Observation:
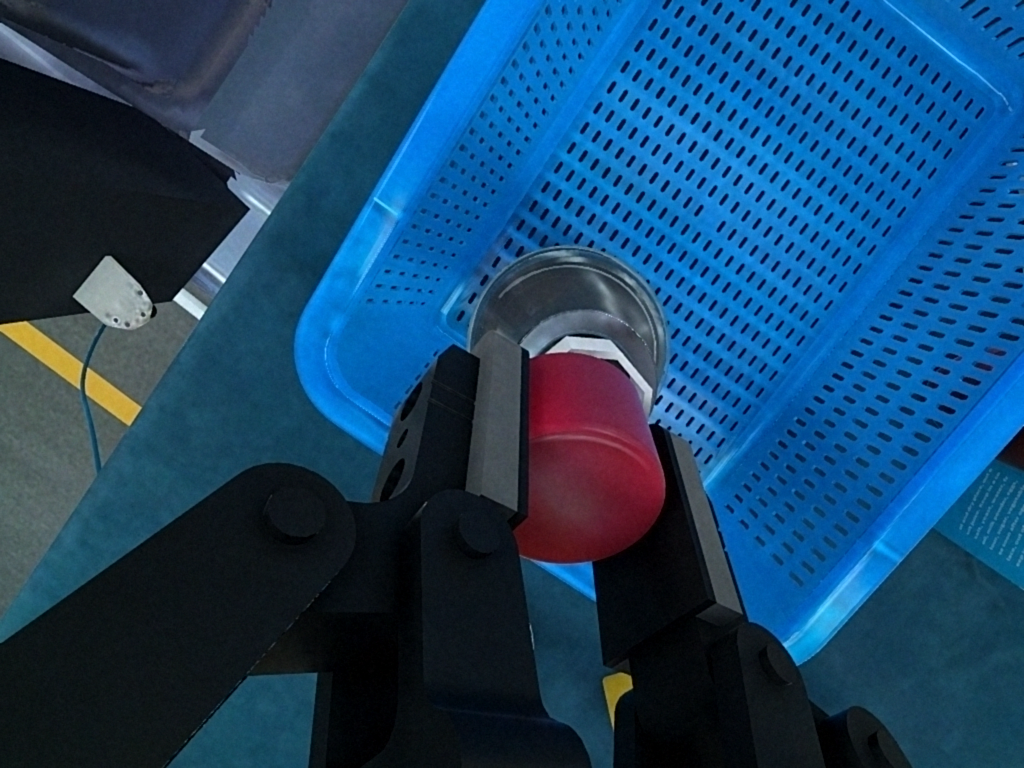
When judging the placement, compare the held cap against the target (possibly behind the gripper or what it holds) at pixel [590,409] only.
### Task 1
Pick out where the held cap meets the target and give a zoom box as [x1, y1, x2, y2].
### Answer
[390, 270, 670, 550]
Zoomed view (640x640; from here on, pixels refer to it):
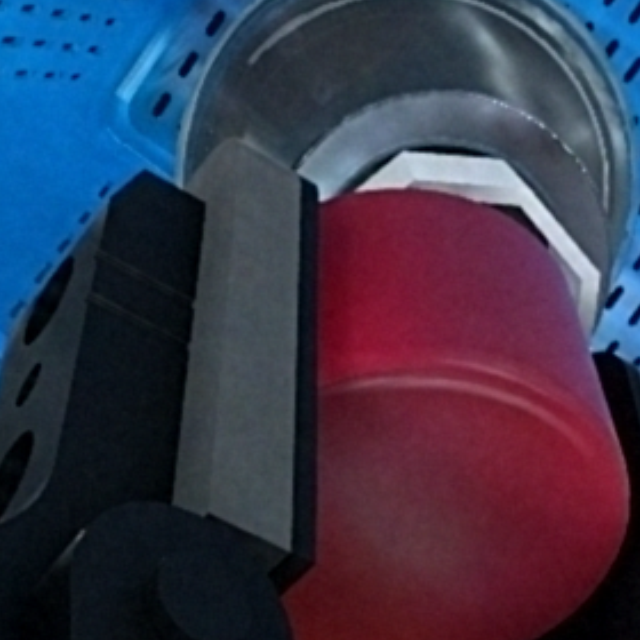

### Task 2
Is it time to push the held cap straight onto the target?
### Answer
Not yet. Tilt the held cap's back end 2.3° left and 22.4° up in the image, pivoting on its leading end. Move the held cap 6.0 mm right. Then push it straight on.

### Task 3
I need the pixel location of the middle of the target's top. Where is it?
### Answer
(457, 317)

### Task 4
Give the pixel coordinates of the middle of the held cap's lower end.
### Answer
(389, 347)

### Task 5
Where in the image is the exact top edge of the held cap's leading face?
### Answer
(399, 187)

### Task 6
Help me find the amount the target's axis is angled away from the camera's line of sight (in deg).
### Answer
15.1

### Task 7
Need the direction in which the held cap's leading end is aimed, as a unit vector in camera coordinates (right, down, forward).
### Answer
[-0.01, -0.56, 0.83]

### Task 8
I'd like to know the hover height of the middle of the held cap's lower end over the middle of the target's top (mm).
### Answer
6.9

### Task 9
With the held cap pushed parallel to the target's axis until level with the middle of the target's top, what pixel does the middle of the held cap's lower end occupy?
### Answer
(385, 325)

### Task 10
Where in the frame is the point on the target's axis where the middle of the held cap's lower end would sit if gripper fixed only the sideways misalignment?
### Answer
(465, 339)
